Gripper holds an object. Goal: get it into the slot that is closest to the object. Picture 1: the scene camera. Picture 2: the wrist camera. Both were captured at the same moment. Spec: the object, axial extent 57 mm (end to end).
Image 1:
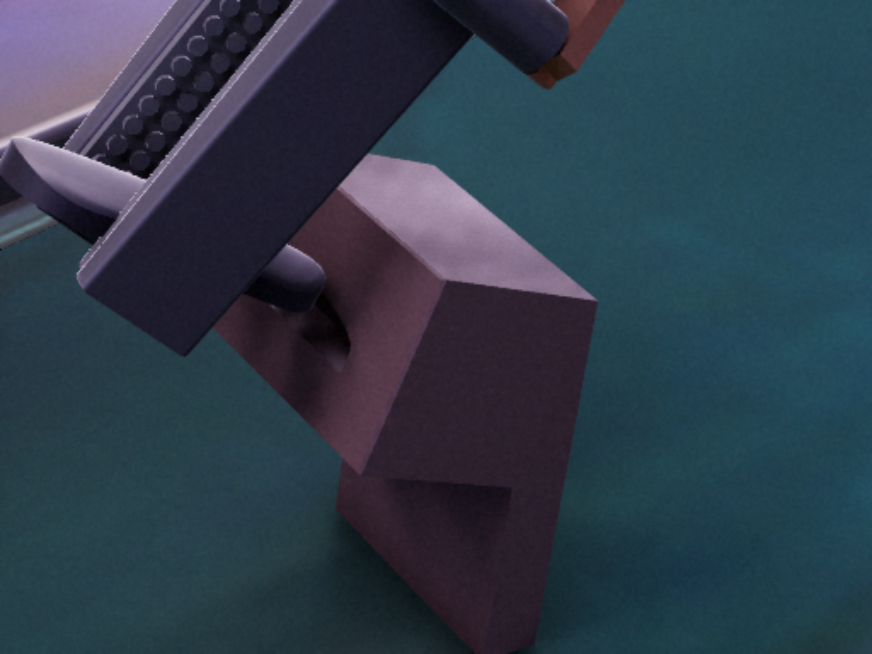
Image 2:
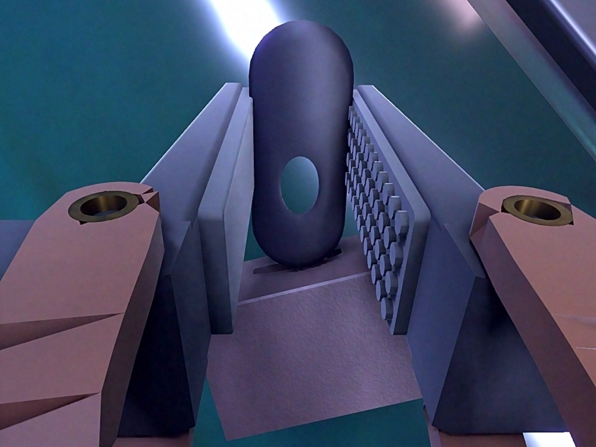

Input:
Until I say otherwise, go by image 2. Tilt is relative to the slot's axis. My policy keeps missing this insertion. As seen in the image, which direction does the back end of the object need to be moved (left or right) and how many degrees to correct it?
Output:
Left, 14 degrees
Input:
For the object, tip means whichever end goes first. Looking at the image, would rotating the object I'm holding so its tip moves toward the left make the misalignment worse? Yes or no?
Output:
Yes
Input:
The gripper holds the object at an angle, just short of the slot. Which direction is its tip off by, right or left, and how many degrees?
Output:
Left, 14 degrees
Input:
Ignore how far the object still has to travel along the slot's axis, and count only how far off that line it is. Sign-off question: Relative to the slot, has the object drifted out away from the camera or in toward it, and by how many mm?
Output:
In toward the camera, 5.3 mm
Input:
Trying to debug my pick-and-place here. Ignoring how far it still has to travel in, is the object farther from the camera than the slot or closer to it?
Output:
Closer
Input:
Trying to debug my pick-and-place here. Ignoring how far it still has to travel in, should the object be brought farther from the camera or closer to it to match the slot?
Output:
Farther
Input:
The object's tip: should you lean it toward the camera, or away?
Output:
toward
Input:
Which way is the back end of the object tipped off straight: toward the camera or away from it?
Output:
The back end is tipped toward the camera.
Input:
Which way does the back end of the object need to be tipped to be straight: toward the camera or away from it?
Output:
The back end needs to be tipped away from the camera.
